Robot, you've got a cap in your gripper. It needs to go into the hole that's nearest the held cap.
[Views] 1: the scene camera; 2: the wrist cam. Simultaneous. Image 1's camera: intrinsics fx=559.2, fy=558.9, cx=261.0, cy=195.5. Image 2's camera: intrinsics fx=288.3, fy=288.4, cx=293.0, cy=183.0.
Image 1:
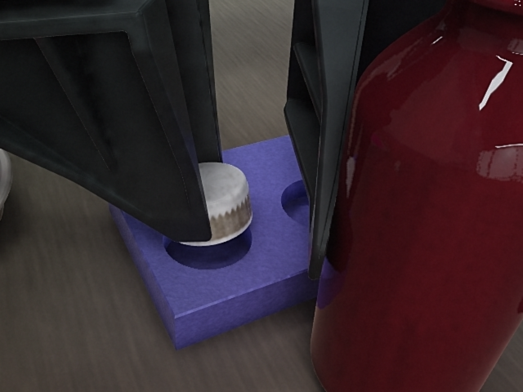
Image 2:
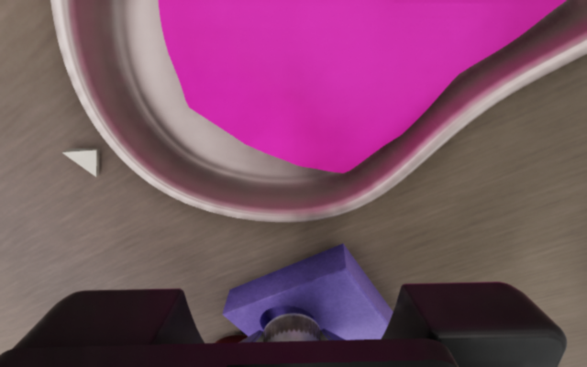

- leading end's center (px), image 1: (208, 219)
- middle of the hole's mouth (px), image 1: (207, 237)
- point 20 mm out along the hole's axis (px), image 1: (207, 192)
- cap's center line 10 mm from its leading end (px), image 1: (204, 195)
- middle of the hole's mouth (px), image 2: (288, 323)
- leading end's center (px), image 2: (292, 334)
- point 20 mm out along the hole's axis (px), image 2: (284, 362)
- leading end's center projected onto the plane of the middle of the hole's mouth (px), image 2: (292, 324)
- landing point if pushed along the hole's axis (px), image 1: (208, 232)

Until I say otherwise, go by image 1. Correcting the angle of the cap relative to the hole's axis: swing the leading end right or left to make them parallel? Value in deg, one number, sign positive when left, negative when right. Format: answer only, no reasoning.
8.4

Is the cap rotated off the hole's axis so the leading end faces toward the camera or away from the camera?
toward

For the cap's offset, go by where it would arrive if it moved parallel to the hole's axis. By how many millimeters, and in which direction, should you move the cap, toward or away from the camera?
2.5 mm toward the camera

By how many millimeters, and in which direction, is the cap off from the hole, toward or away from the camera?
2.5 mm away from the camera
